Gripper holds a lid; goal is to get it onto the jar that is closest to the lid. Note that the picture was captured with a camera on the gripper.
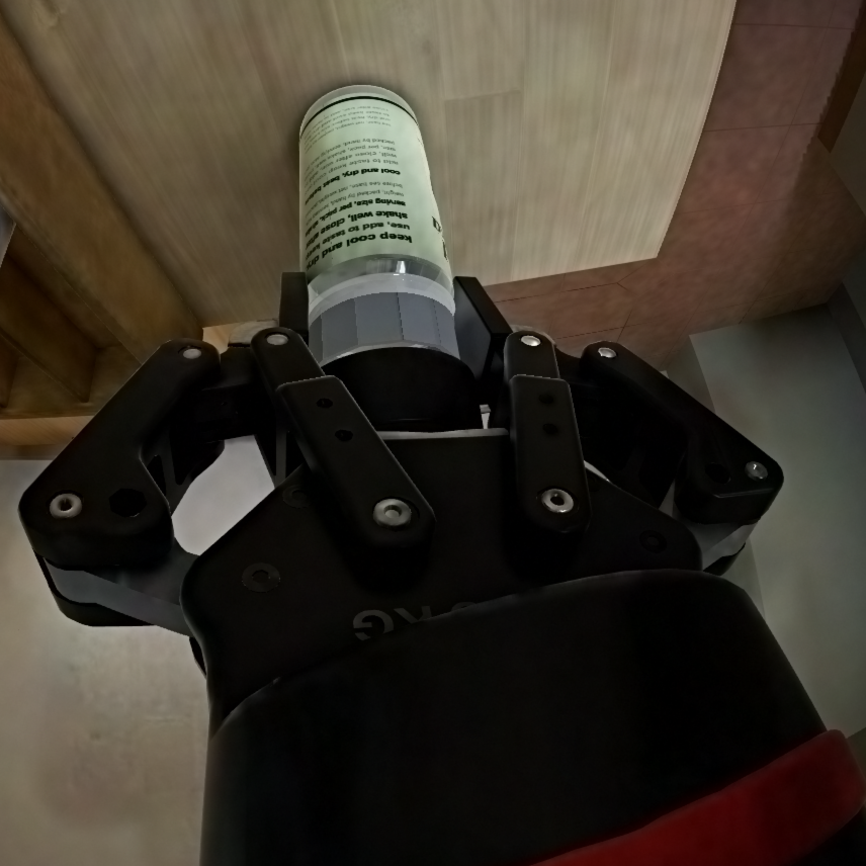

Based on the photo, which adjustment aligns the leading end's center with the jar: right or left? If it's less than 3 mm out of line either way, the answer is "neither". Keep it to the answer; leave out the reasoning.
neither
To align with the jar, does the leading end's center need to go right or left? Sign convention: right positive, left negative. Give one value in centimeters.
0.03
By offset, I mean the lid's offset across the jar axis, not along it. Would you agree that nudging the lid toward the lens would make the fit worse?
Yes
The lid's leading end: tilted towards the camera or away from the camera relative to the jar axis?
Away
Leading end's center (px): (386, 396)
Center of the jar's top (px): (385, 378)
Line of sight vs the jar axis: 64 deg
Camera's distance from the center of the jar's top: 16.1 cm
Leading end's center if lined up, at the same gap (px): (387, 398)
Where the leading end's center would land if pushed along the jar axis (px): (384, 375)
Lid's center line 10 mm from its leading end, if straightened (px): (389, 430)
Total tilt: 4 deg
